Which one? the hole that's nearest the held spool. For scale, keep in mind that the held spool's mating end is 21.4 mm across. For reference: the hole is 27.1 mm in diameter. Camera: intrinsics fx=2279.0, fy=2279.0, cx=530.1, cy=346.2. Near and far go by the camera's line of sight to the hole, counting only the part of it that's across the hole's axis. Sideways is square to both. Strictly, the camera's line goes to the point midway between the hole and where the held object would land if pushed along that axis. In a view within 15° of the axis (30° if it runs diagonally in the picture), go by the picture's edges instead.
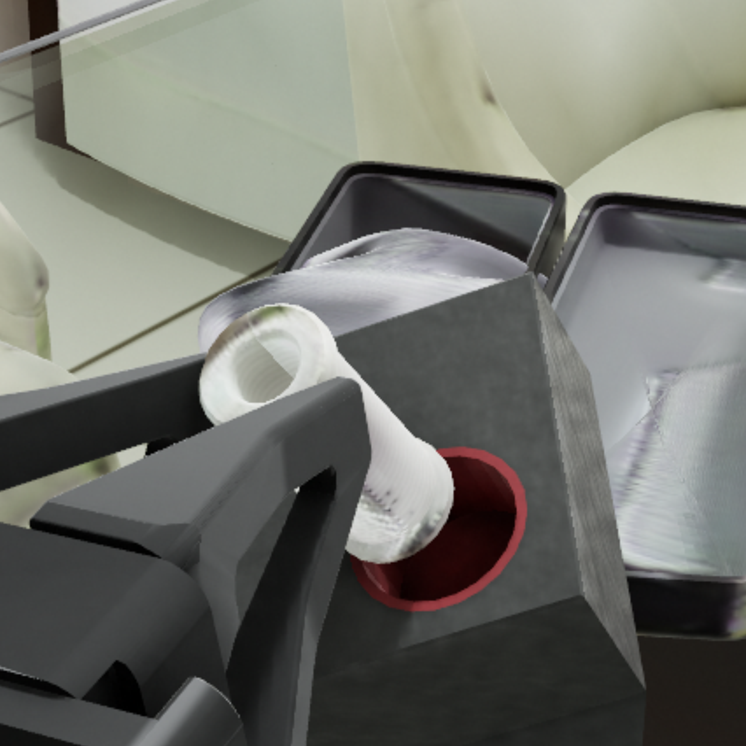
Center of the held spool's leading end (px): (394, 503)
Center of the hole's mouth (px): (437, 527)
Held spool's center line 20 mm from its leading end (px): (343, 452)
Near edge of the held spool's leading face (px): (428, 548)
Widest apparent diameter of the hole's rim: 170 px
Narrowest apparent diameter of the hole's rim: 131 px
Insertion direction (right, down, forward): [0.34, 0.57, 0.75]
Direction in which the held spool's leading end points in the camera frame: [0.35, 0.45, 0.82]
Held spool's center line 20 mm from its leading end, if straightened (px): (345, 437)
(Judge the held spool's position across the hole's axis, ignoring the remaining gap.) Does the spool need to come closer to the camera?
Yes.
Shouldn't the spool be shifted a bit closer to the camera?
Yes
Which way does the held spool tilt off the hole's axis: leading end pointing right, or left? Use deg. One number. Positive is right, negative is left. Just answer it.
5
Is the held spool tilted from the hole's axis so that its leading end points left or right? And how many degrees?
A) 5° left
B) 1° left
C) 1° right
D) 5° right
D
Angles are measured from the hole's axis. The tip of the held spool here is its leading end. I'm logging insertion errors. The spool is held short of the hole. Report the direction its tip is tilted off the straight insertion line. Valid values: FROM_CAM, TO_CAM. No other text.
FROM_CAM
